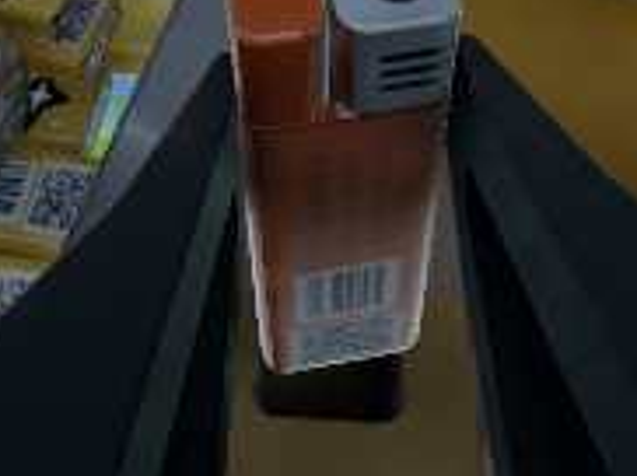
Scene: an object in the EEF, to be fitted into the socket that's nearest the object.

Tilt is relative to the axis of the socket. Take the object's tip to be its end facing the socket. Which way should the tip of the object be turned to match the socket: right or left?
Left

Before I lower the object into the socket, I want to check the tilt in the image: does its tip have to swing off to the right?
No

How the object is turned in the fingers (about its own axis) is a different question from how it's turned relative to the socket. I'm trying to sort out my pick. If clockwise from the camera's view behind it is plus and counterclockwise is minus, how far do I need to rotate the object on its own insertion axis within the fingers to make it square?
9°

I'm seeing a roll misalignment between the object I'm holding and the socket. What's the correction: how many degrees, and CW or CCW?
11° CW

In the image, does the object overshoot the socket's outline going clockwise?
No.

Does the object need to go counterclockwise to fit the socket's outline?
No
